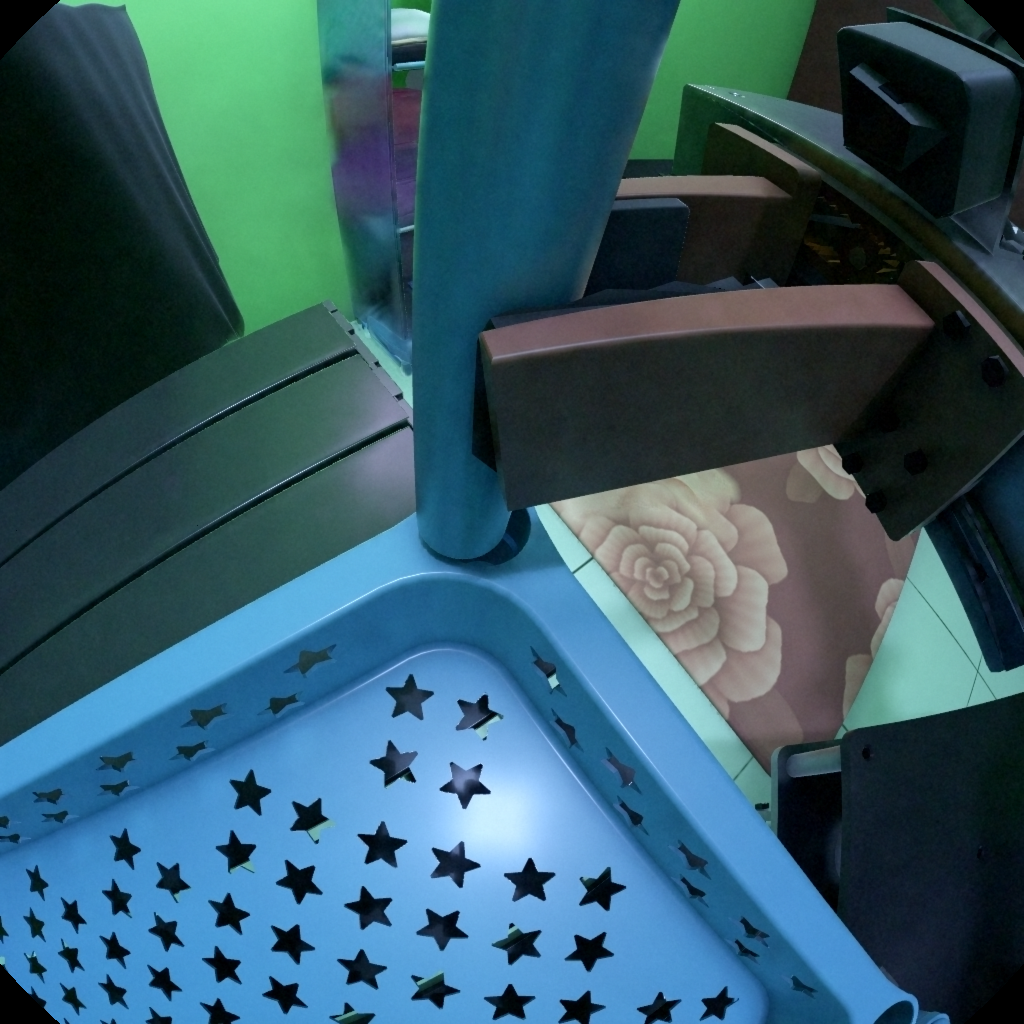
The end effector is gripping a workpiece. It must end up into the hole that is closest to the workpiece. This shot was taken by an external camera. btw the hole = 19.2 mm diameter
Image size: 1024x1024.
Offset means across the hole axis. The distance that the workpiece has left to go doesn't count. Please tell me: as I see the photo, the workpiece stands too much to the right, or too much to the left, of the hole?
Too much to the left
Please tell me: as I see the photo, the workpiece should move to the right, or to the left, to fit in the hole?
To the right
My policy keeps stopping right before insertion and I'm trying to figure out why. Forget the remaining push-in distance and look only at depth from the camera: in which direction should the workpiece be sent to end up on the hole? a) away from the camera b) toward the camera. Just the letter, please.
a
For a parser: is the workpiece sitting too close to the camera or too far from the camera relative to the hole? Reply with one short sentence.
It is too close to the camera.
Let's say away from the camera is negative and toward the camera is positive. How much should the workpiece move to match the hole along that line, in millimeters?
-1.6 mm
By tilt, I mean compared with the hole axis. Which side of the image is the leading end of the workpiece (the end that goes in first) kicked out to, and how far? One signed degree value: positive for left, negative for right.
4°
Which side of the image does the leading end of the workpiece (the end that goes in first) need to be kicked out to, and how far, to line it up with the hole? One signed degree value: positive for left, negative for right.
-4°
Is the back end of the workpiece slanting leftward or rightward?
It slants rightward.
